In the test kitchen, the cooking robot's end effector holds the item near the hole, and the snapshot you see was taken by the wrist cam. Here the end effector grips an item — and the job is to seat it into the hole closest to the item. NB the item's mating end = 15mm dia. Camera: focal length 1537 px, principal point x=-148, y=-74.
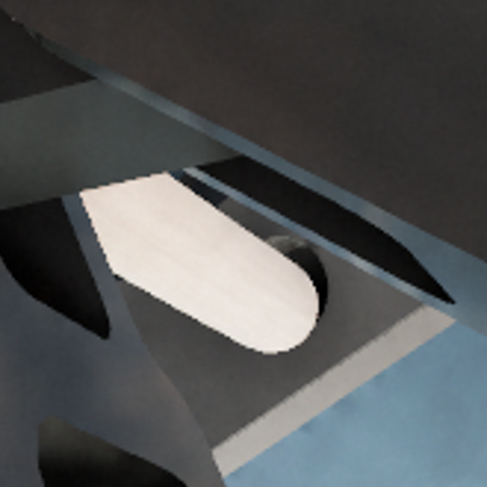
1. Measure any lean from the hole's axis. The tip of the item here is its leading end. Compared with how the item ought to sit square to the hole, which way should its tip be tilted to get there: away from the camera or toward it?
Toward it

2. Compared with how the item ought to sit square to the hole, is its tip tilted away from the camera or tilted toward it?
Away from the camera

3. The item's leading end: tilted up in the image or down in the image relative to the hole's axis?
down

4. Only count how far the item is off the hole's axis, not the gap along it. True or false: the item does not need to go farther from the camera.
False

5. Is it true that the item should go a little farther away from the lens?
Yes
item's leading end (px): x=276, y=308
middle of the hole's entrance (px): x=279, y=287
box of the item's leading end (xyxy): [233, 264, 320, 353]
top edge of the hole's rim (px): x=287, y=237
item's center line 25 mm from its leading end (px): x=218, y=266
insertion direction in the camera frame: [0.65, 0.27, 0.72]
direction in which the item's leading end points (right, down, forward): [0.54, 0.42, 0.73]
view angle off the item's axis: 23°
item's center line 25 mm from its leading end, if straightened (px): x=199, y=292
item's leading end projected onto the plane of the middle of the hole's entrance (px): x=283, y=309
